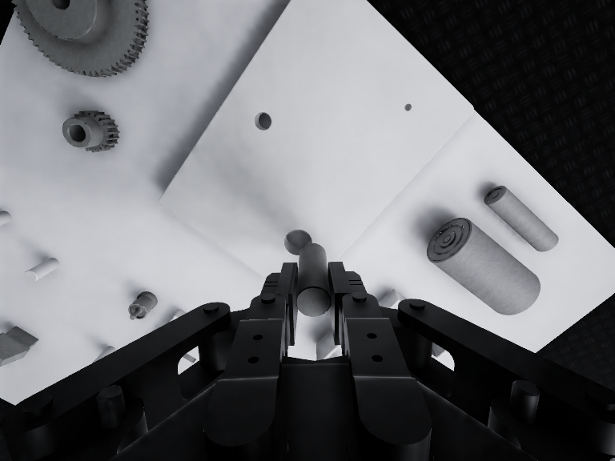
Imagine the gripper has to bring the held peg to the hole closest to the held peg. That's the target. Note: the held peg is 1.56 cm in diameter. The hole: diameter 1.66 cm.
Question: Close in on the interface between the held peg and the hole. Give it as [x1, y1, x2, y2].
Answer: [270, 220, 370, 320]
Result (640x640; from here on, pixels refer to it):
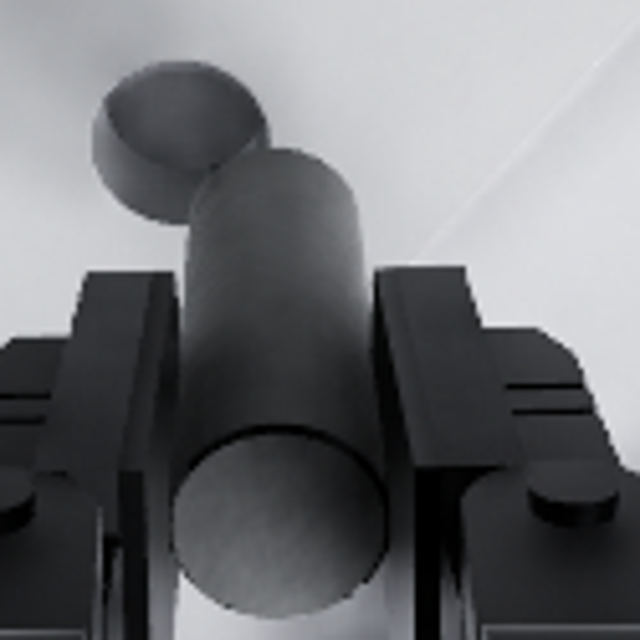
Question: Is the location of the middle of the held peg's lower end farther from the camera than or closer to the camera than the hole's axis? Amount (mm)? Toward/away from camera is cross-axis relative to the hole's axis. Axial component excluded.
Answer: farther, 3.0 mm
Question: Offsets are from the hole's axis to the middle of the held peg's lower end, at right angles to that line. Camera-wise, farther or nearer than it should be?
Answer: Farther
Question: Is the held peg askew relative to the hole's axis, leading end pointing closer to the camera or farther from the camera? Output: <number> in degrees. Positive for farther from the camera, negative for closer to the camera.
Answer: -0.2
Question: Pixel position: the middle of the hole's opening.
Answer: [180, 144]
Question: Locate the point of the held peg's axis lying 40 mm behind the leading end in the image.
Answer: [277, 457]
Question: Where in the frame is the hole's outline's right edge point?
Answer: [269, 149]
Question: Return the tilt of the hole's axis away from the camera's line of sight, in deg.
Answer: 22.5°
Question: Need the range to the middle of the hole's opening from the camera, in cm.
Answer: 19.6 cm
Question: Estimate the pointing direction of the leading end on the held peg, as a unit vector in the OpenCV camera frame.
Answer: [0.01, -0.35, 0.94]
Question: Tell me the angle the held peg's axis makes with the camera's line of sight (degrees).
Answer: 24.9°
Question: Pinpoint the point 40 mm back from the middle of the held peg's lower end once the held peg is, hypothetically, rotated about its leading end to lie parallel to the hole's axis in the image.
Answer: [273, 455]
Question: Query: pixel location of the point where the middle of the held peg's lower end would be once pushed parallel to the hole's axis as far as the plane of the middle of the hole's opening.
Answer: [274, 179]
